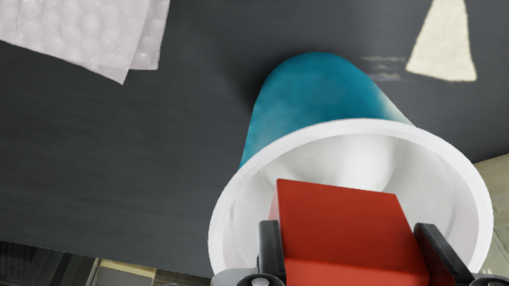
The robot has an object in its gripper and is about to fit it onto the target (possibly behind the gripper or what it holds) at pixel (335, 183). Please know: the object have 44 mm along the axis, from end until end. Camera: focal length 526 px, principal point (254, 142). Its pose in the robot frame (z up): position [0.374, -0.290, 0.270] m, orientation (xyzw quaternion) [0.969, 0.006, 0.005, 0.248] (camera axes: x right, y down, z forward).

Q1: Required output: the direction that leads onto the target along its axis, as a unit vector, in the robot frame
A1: [0.00, 0.00, -1.00]
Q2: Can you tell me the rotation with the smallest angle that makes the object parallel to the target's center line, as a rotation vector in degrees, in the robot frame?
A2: [1, 0, 0]
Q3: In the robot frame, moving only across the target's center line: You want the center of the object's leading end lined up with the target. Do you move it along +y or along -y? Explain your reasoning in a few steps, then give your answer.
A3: Move right ≈ 8.9 mm, along [0.97, 0.26, 0.00]
Move farther from the camera ≈ 0.3 mm, along [0.26, -0.97, 0.00]
y: 8.9 × 0.26 + 0.3 × -0.97 = 2.0 mm
Answer: +y
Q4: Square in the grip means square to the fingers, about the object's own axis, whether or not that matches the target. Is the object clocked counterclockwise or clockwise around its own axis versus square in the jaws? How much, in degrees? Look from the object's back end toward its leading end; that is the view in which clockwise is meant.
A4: clockwise, 7°
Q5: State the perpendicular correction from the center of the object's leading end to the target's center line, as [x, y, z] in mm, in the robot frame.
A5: [8.6, 2.0, 0.0]
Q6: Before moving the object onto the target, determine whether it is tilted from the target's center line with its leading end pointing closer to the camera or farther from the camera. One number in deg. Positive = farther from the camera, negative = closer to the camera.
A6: 1
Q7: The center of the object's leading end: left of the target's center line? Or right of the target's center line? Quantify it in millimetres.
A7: left, 8.9 mm
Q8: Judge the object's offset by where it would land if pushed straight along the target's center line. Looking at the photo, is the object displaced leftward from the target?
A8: Yes
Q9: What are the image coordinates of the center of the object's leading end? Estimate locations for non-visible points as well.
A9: (323, 233)
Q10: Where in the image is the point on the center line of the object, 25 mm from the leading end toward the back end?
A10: (332, 280)
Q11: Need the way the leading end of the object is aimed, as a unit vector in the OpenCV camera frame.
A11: [-0.01, -0.46, 0.89]
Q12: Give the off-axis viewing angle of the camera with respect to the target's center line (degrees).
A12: 34°
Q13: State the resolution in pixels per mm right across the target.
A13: 2.4
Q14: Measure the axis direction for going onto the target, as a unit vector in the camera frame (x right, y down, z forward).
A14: [-0.01, -0.48, 0.88]
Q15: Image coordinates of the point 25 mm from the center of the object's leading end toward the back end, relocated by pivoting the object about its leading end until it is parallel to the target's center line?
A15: (332, 281)
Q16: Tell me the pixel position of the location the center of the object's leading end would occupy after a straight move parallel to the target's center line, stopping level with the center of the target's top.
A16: (314, 187)
